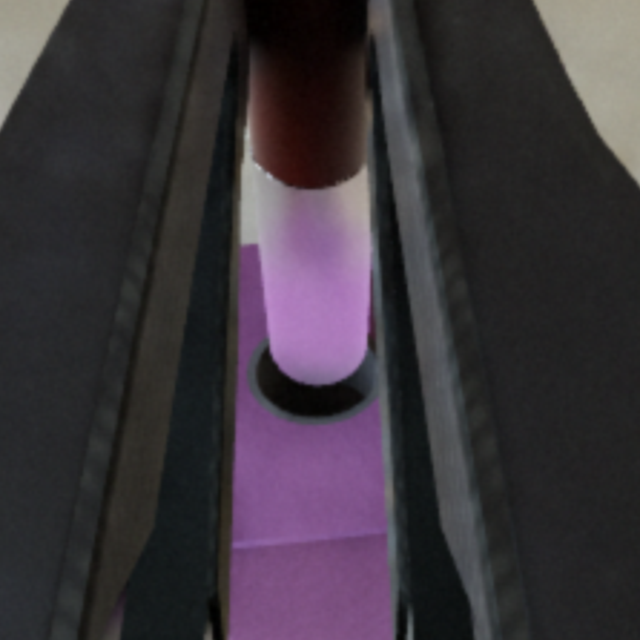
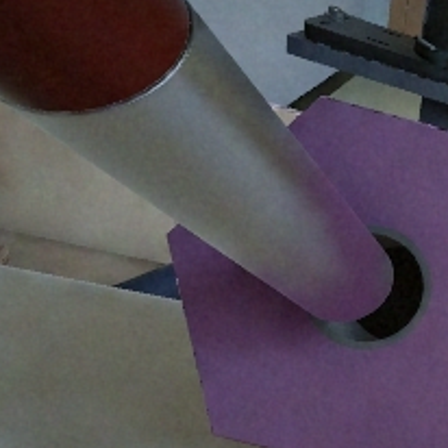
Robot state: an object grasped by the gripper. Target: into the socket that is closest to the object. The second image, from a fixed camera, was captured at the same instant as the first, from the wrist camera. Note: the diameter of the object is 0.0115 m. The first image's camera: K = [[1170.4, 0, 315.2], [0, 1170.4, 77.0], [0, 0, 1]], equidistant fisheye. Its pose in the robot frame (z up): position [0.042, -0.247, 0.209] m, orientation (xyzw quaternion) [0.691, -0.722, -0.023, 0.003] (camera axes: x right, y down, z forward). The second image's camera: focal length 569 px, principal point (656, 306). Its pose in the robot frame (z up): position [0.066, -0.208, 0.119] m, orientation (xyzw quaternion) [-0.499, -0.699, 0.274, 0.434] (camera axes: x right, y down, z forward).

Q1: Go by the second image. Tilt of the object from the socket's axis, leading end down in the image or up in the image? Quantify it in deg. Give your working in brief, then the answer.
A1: Leading end at (347, 280)
30 mm back along its center line: (201, 143)
If it were straight, that would be at (155, 235)
The difference has a component of 101.1 px up in the image
At about 13.03 px/mm, that's 101.1 / 13.03 = 7.8 mm
Its back end leans asin(7.8 / 30) = 15° that way, so its leading end points down in the image
Final answer: Down, 15°
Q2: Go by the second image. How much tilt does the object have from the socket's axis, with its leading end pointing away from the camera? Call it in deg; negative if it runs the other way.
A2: 1
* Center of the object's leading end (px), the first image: (318, 343)
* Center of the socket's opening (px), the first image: (316, 370)
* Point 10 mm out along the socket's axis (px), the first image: (313, 314)
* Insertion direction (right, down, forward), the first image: [0.04, 0.82, 0.58]
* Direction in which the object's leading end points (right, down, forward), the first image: [0.02, 0.64, 0.77]
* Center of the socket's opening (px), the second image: (367, 287)
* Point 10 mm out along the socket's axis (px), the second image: (330, 278)
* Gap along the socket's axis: 5.1 mm
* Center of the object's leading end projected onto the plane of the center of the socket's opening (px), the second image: (365, 284)
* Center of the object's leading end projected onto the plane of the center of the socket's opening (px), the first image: (320, 371)
